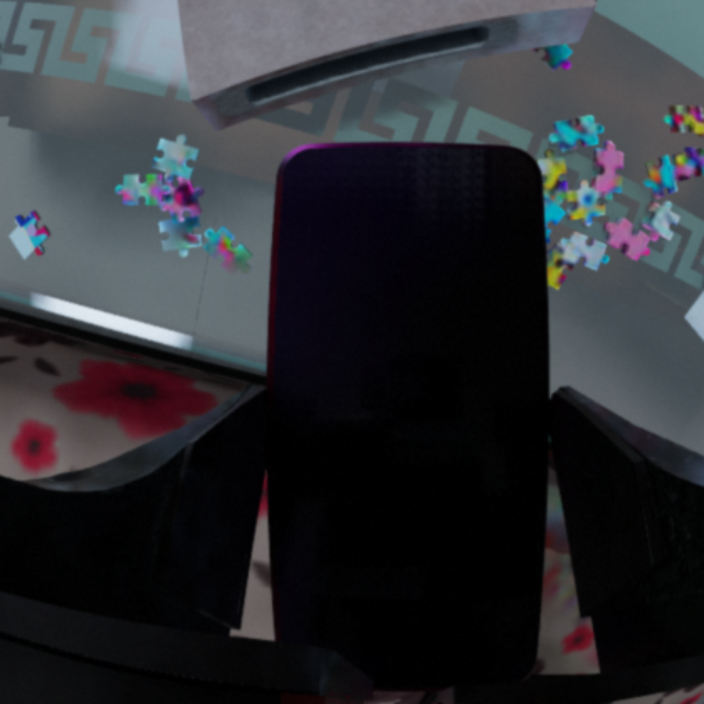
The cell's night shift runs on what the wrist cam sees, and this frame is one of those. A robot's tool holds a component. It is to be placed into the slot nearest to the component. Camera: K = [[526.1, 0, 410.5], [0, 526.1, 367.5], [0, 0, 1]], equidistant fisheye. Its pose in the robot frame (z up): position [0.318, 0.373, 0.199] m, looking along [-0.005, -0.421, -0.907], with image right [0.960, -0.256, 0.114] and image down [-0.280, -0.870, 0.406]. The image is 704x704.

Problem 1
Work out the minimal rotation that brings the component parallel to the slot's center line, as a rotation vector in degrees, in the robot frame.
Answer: [2, 7, 15]
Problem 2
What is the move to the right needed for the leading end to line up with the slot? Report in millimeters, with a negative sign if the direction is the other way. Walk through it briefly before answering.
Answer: Leading end at [410, 145], slot at [368, 61]
Gap along the axis ≈ 35.5 mm
Pushed straight in, it lands at [380, 57]
Its miss has a component of 12.5 px to the right
Scale that way ≈ 2.99 px/mm
Offset = 12.5 / 2.99 = 4.2 mm
Answer: -4.2
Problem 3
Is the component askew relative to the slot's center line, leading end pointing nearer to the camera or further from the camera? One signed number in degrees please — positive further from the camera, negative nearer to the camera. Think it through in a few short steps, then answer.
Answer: If it were straight, the component would be seen about 66° from end-on
It's seen about 63° from end-on
Its back end leans 66 - 63 = 3° nearer to the camera, so its leading end points further from the camera
Answer: 3
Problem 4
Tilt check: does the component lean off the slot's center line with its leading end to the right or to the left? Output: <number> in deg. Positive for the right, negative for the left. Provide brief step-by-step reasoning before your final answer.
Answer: Leading end at [410, 145]
50 mm back along its center line: [408, 301]
If it were straight, that would be at [458, 295]
The difference has a component of 48.6 px to the left
At about 3.43 px/mm, that's 48.6 / 3.43 = 14.2 mm
Its back end leans asin(14.2 / 50) = 16° that way, so its leading end points to the right
Answer: 16
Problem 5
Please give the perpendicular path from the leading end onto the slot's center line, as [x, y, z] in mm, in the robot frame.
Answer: [-4.2, -0.1, -0.2]
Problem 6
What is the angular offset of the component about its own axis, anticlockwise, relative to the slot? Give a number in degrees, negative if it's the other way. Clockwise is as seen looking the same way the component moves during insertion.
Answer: -1
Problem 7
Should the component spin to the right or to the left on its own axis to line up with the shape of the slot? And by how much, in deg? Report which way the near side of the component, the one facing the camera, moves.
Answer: 1° left
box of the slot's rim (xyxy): [245, 27, 487, 104]
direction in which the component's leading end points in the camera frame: [0.01, -1.00, 0.04]
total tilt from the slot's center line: 17°
